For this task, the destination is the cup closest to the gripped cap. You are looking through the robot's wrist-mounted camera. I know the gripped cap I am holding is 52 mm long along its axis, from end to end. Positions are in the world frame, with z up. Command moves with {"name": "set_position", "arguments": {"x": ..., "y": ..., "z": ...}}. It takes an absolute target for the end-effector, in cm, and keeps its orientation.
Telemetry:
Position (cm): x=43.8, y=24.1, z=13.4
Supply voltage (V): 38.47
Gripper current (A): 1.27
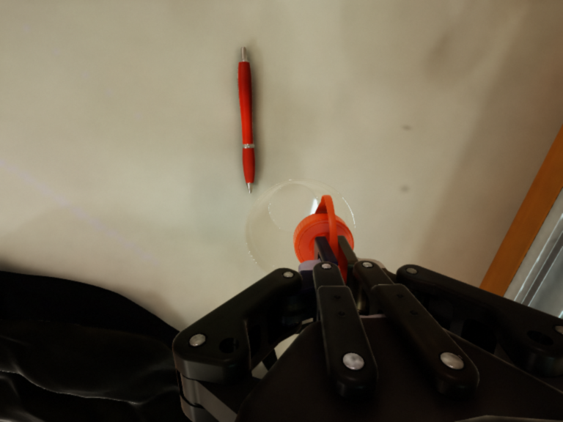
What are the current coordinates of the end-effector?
x=43.8, y=24.1, z=13.4
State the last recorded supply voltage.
38.47 V
